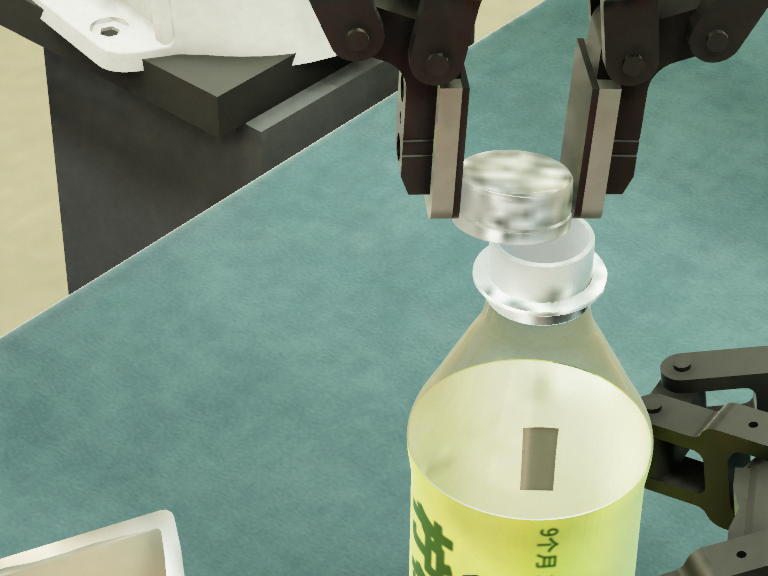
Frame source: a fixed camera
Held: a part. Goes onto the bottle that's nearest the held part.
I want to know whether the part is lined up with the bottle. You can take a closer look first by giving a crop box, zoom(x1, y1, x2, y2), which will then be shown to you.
zoom(390, 120, 670, 400)
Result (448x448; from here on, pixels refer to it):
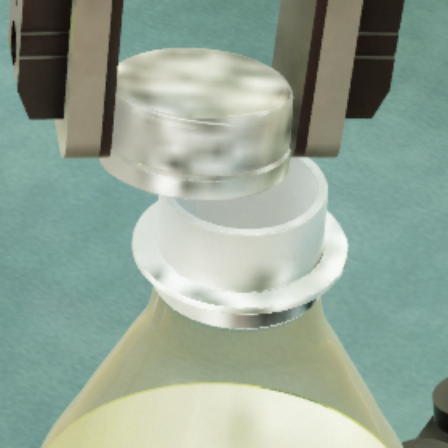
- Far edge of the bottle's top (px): (245, 135)
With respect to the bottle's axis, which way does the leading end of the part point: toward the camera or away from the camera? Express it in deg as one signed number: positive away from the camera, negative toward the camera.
-10
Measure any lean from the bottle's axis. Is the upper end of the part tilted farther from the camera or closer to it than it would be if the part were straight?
farther
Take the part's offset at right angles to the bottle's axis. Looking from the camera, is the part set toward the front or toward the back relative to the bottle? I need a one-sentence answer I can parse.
It is set toward the front.
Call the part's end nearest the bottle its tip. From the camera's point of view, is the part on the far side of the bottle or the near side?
The near side
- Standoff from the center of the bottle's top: 4.8 mm
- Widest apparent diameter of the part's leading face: 192 px
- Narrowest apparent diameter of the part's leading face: 80 px
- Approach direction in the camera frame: [0.00, 0.80, 0.60]
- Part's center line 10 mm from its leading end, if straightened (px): (195, 102)
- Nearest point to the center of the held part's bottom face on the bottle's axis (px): (244, 156)
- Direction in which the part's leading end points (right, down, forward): [-0.05, 0.89, 0.45]
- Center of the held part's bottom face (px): (193, 159)
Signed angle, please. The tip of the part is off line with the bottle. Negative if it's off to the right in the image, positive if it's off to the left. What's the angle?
2°
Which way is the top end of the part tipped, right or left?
It's tipped right.
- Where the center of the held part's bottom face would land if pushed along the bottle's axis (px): (192, 186)
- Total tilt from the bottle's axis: 10 deg
